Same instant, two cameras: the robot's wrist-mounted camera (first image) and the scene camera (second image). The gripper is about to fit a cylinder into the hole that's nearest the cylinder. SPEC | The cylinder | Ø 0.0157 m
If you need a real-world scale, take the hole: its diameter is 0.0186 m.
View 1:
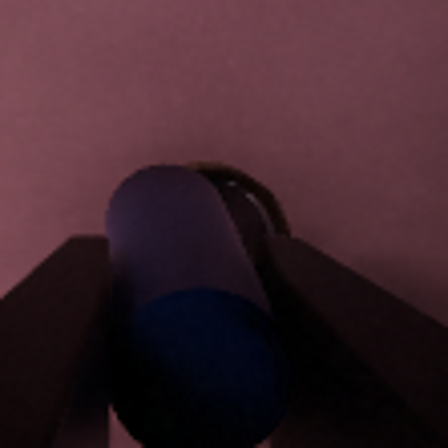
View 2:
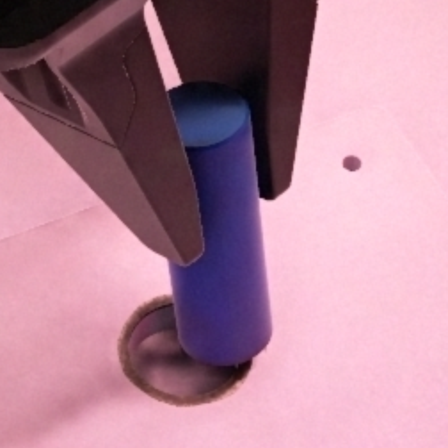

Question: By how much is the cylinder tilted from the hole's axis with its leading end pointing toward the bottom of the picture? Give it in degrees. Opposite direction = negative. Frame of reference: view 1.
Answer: -13

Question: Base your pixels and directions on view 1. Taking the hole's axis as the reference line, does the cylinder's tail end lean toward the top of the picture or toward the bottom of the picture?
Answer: down
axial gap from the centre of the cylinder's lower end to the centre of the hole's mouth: 3 mm
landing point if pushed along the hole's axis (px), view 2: x=224, y=343
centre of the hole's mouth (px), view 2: x=184, y=349

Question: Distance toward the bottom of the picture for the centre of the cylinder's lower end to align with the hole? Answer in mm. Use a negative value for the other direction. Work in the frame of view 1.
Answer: +4

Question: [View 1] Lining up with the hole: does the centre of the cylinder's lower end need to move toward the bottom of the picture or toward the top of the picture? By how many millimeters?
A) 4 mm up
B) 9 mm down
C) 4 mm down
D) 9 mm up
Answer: C
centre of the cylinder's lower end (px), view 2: x=225, y=332
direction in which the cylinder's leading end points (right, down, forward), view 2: [0.14, 0.70, 0.70]
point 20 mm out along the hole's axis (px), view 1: x=224, y=260
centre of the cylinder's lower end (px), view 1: x=165, y=222
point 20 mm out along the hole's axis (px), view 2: x=192, y=280
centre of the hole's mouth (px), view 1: x=207, y=248
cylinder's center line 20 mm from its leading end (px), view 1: x=176, y=271
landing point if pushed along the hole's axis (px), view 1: x=164, y=221
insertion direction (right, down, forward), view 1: [0.02, 0.07, 1.00]

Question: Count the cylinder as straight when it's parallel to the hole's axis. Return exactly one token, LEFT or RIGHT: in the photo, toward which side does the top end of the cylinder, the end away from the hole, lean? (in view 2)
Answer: LEFT

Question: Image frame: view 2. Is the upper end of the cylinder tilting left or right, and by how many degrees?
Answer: Left, 10 degrees

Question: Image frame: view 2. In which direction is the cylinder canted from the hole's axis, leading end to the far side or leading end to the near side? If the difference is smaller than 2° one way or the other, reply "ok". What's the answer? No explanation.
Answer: near side

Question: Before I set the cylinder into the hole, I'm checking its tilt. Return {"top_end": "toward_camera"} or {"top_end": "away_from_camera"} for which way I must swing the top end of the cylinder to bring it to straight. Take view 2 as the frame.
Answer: {"top_end": "toward_camera"}
